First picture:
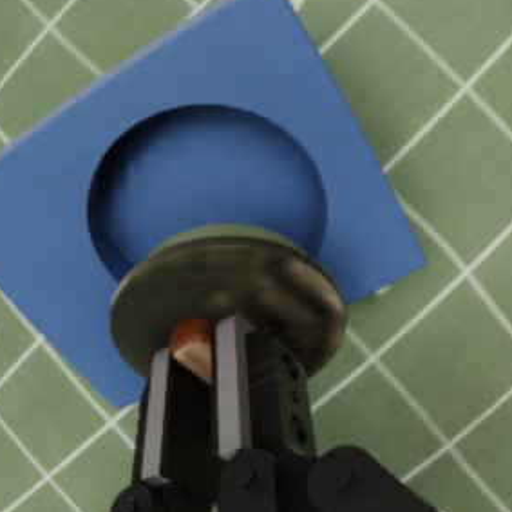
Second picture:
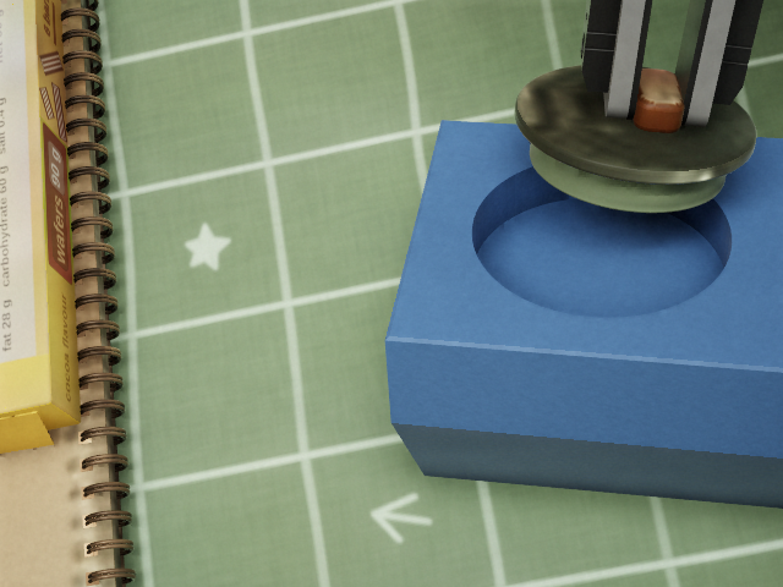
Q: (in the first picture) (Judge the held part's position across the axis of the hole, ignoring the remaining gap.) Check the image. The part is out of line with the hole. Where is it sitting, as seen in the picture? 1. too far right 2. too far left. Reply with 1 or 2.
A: 1
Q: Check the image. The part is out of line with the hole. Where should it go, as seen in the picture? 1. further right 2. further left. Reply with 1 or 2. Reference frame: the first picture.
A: 2
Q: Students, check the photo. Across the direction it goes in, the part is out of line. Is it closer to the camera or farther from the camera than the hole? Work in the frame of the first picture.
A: Farther
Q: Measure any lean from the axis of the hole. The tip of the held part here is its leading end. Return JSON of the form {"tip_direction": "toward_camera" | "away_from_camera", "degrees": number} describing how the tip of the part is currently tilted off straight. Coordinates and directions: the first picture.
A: {"tip_direction": "toward_camera", "degrees": 10}
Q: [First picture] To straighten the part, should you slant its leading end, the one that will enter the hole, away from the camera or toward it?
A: away
